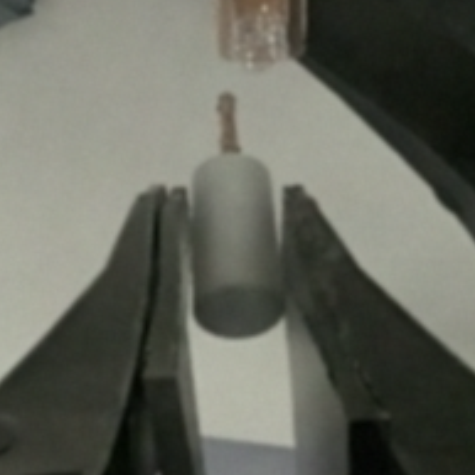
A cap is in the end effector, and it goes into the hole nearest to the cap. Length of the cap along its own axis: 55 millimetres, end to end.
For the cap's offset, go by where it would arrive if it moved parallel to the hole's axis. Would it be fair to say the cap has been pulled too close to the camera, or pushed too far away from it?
pushed
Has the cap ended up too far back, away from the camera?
Yes
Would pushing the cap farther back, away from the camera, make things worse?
Yes
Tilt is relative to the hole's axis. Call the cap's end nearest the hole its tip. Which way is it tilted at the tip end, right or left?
left
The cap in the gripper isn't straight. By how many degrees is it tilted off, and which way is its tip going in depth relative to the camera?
10.3°, tip away from the camera
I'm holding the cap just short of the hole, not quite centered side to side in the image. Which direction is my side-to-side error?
Leftward.
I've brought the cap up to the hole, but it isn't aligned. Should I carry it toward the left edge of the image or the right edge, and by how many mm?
The right edge, 6 mm
